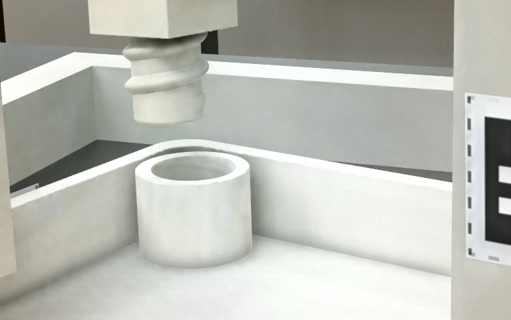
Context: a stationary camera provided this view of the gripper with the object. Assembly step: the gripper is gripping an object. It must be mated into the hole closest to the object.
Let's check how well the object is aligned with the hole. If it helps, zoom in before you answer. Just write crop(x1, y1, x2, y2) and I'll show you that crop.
crop(0, 0, 290, 290)
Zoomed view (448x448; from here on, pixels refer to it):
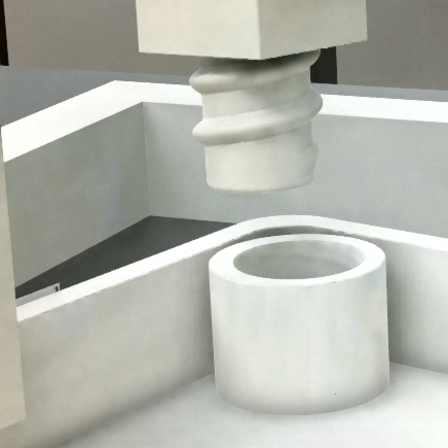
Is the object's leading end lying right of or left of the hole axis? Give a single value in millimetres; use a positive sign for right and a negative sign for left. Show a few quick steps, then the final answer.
Bottom at (261, 185), hole at (298, 259)
Gap along the axis ≈ 12.6 mm
Pushed straight in, it lands at (264, 250)
Its miss has a component of 33.4 px left
Scale that way ≈ 5.37 px/mm
Offset = 33.4 / 5.37 = 6.2 mm
Answer: -6.2
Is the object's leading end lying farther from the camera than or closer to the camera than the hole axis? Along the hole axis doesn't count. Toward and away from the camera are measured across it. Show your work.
Bottom at (261, 185), hole at (298, 259)
Gap along the axis ≈ 12.6 mm
Pushed straight in, it lands at (264, 250)
Its miss has a component of 11.0 px farther from the camera
Scale that way ≈ 1.55 px/mm
Offset = 11.0 / 1.55 = 7.1 mm
Answer: farther
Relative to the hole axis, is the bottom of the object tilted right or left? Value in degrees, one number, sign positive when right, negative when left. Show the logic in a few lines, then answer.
Bottom at (261, 185)
30 mm back along its center line: (252, 23)
If it were straight, that would be at (253, 25)
The difference has a component of 0.8 px left
At about 5.48 px/mm, that's 0.8 / 5.48 = 0.1 mm
Its top leans asin(0.1 / 30) = 0° that way
Answer: 0
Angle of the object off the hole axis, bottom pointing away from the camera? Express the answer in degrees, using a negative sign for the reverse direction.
-5
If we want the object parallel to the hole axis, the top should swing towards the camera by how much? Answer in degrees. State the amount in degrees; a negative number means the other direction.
5
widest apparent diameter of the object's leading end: 108 px
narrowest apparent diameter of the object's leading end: 19 px
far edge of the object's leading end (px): (261, 175)
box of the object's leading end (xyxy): [207, 175, 315, 195]
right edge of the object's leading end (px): (315, 182)
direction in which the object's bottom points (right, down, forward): [0.04, 0.98, 0.21]
